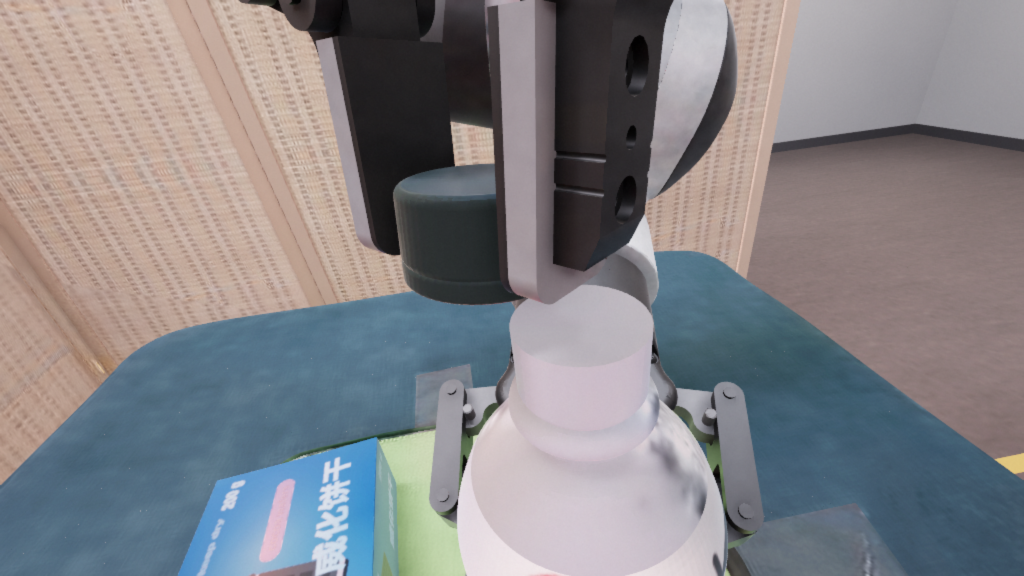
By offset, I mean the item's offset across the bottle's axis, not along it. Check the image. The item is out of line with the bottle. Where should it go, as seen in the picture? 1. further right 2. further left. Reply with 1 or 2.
1

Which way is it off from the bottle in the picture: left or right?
Left

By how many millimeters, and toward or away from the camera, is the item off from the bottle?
7 mm away from the camera.

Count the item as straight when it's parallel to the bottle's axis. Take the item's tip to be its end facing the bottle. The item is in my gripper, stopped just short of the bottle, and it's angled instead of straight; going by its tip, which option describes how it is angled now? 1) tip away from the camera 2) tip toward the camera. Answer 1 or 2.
2

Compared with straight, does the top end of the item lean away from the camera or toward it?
away

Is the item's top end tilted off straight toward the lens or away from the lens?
Away from the lens, 4.0 degrees.

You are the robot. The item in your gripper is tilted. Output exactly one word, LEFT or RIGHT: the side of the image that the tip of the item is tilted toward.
LEFT

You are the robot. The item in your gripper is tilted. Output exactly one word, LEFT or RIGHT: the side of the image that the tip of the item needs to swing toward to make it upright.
RIGHT

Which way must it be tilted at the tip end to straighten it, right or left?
right
